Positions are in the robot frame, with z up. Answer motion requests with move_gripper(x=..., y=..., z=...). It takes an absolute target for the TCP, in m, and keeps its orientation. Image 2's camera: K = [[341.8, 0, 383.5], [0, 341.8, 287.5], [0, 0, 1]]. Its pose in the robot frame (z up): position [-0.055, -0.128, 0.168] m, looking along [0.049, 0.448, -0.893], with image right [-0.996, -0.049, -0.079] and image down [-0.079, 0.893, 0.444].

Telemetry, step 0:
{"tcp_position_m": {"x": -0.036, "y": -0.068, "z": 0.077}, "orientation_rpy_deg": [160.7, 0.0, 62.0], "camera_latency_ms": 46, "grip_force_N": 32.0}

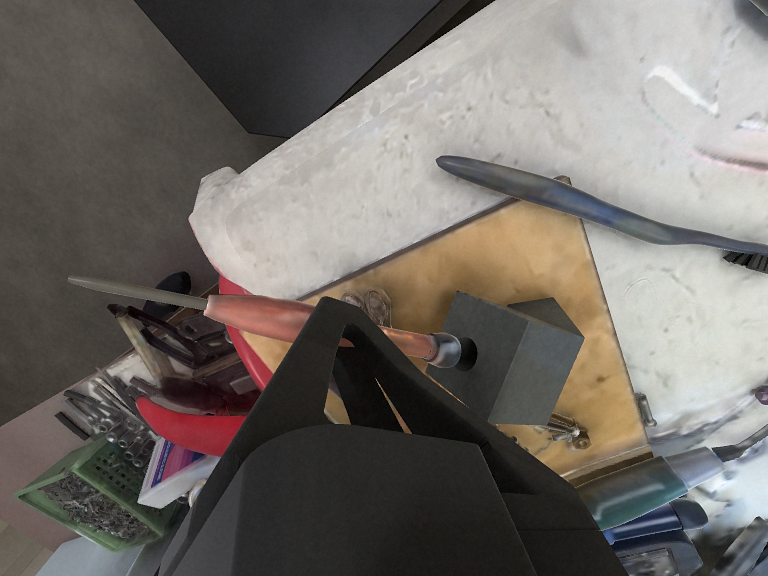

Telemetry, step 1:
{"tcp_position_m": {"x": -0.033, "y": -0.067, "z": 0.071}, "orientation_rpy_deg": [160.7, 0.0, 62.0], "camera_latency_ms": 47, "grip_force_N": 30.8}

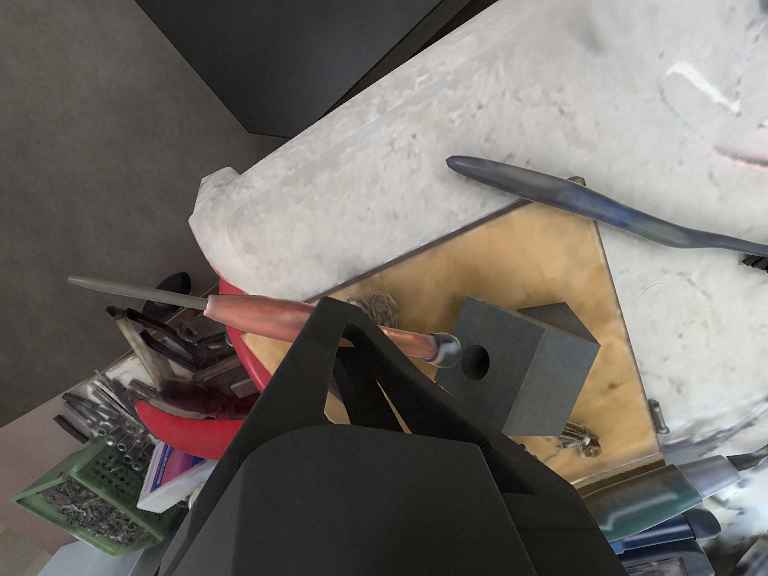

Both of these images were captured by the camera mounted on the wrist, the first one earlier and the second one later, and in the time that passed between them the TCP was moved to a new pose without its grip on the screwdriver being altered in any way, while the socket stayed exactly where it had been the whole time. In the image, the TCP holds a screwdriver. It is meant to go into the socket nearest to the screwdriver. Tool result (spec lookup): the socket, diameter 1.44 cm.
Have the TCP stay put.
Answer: move_gripper(x=-0.033, y=-0.067, z=0.071)
